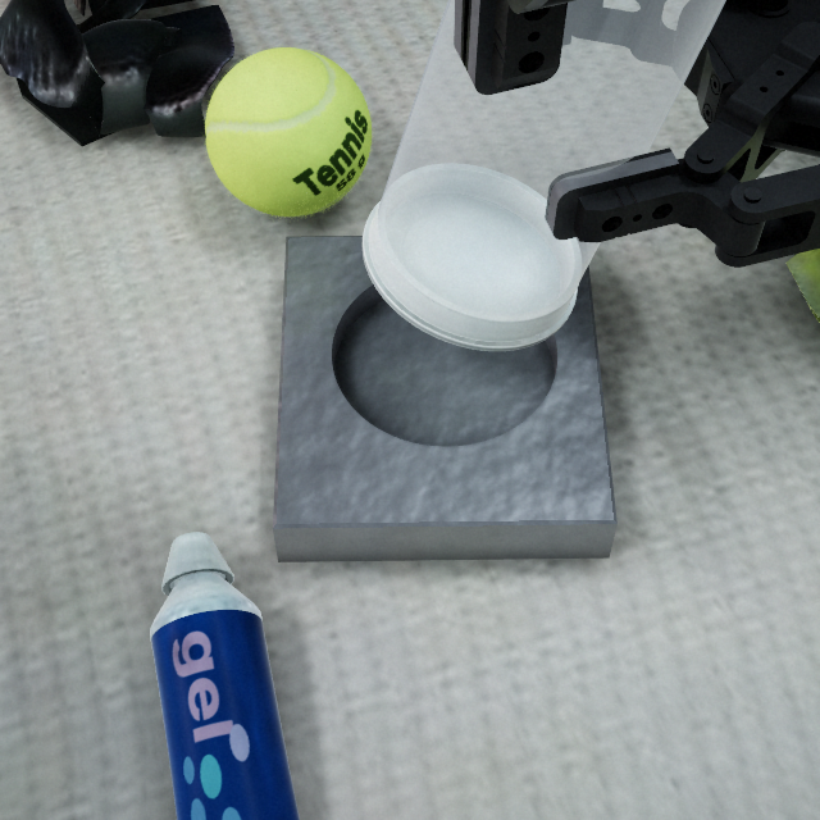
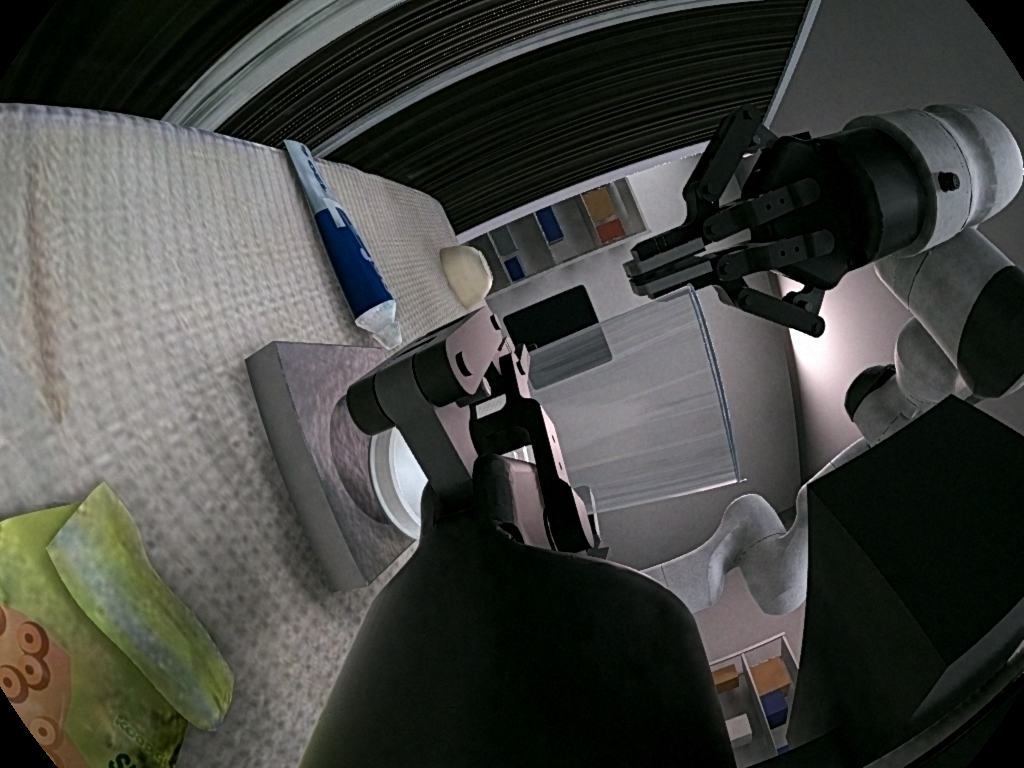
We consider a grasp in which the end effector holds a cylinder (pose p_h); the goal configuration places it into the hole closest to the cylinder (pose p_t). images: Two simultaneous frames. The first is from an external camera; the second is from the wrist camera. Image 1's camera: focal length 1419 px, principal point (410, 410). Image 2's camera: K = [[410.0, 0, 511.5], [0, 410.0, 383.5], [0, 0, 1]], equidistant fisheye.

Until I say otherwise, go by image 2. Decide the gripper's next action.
Swing the cylinder's back end 4 deg up in the image and 15 deg away from the camera, pivoting on its leading end. Move the cylinder 15.5 mm up in the image and 7.6 mm away from the camera. Then slide it straight in.
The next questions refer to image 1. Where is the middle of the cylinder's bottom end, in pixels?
(469, 265)
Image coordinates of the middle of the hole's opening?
(444, 351)
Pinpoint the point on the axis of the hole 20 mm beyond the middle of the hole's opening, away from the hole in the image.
(445, 317)
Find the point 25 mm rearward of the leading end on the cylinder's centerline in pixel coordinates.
(491, 214)
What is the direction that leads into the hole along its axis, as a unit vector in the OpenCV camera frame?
[0.00, 0.56, 0.83]
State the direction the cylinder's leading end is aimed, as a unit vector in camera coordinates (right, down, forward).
[-0.26, 0.60, 0.76]
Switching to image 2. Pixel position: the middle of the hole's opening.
(376, 456)
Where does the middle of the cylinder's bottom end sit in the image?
(422, 469)
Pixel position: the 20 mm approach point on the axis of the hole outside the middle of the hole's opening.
(404, 446)
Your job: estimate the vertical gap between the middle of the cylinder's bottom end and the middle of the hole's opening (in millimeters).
29.8
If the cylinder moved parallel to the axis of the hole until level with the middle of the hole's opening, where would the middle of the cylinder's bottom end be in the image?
(379, 484)
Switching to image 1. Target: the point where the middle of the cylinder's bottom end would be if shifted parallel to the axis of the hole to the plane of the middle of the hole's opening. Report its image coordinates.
(466, 318)
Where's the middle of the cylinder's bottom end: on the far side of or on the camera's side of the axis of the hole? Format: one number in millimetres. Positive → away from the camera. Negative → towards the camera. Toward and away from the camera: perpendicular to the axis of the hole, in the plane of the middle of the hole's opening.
15.5
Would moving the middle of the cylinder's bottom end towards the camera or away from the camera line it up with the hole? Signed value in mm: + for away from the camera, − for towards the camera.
-15.5
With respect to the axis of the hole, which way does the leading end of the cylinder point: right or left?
left
